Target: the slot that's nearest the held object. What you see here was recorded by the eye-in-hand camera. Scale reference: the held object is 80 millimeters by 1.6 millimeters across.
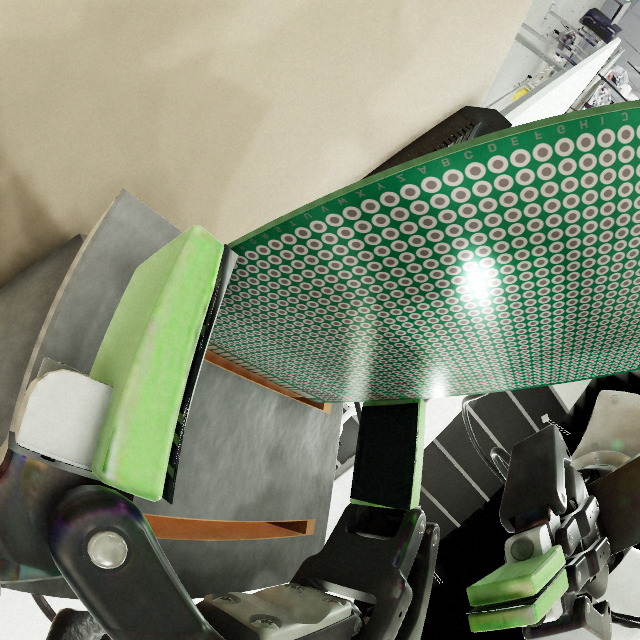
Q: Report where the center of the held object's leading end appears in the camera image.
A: [241, 364]

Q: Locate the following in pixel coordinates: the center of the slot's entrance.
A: [252, 371]

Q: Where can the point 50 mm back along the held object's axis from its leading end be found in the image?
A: [386, 346]

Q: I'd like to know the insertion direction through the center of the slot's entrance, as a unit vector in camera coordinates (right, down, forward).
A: [-0.81, 0.16, 0.57]

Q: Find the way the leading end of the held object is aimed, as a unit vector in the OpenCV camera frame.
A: [-0.79, 0.17, 0.59]

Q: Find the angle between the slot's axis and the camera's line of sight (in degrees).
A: 43 degrees

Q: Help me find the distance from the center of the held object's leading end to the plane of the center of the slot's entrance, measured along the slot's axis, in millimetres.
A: 1.6 mm

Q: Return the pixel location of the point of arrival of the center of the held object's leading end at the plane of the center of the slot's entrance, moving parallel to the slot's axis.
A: [238, 364]

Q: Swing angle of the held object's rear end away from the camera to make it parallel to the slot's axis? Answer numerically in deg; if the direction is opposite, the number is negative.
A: 2

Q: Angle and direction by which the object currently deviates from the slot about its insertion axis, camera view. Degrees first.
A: 2° clockwise

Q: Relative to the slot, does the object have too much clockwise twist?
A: Yes.

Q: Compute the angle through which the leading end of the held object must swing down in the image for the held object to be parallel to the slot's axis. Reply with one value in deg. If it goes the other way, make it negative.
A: 0

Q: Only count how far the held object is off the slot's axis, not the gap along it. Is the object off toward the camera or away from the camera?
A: toward the camera

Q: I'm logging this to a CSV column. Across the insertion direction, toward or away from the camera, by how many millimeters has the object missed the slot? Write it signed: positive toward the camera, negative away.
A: 6.0
